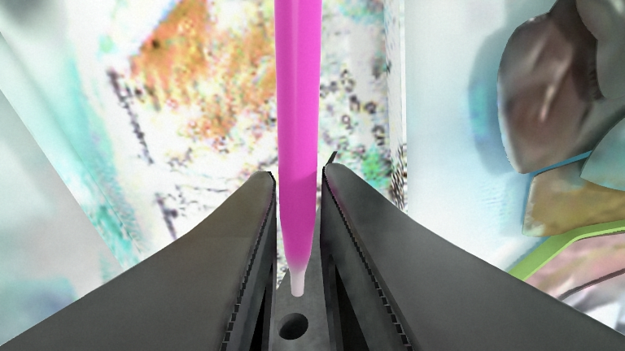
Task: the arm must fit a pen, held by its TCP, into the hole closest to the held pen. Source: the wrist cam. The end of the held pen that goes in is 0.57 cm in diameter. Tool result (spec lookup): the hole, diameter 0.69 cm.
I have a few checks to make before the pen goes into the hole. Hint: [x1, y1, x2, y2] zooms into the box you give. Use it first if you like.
[170, 140, 380, 350]
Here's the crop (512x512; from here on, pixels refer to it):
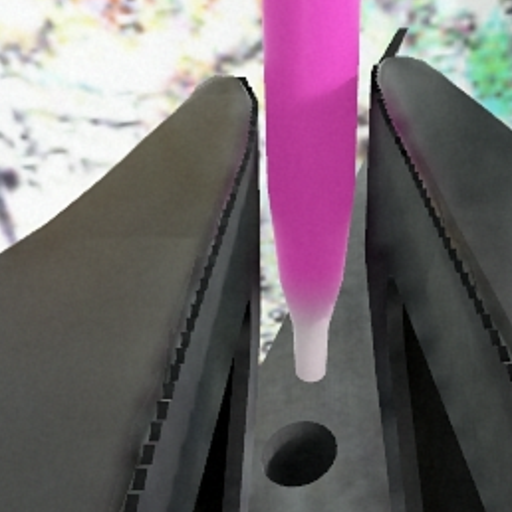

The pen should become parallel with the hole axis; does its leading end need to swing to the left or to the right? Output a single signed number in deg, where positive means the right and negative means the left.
11.3

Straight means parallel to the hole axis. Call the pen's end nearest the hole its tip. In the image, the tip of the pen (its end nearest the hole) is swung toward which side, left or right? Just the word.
left

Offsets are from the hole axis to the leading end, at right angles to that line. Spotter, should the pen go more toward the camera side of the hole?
Yes

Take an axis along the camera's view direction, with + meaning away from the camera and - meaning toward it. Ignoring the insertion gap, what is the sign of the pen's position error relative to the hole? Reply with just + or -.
+

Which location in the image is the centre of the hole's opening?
(298, 453)

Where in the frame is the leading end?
(310, 370)

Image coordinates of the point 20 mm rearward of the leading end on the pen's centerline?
(311, 202)

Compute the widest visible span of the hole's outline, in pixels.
80

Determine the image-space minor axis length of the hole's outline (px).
63

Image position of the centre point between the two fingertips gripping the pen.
(312, 129)

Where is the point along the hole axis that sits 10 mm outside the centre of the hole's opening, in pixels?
(274, 377)

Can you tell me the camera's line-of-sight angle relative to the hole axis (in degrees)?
39.6

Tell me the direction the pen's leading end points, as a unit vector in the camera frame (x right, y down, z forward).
[-0.02, 0.84, 0.54]

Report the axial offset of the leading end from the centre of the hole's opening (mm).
3.1
